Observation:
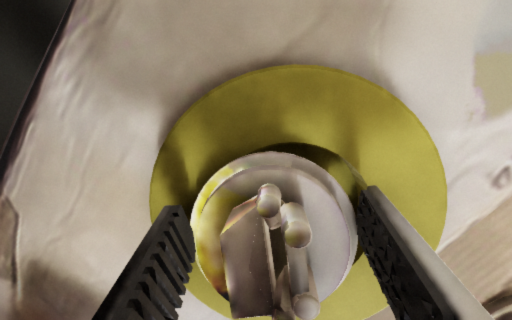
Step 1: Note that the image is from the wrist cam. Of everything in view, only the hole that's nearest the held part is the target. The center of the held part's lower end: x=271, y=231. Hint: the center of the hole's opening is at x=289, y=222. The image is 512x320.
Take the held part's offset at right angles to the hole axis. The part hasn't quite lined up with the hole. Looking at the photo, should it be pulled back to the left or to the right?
It should be pulled back to the right.

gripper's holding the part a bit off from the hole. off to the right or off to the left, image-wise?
to the left

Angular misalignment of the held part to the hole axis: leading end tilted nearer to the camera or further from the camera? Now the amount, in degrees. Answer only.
further, 8°
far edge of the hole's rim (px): x=294, y=288
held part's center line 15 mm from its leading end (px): x=270, y=250
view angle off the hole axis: 31°
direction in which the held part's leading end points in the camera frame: [0.09, -0.10, 0.99]
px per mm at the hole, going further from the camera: 2.0
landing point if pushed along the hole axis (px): x=271, y=224
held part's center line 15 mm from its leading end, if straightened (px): x=270, y=255
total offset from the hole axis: 8.4 mm
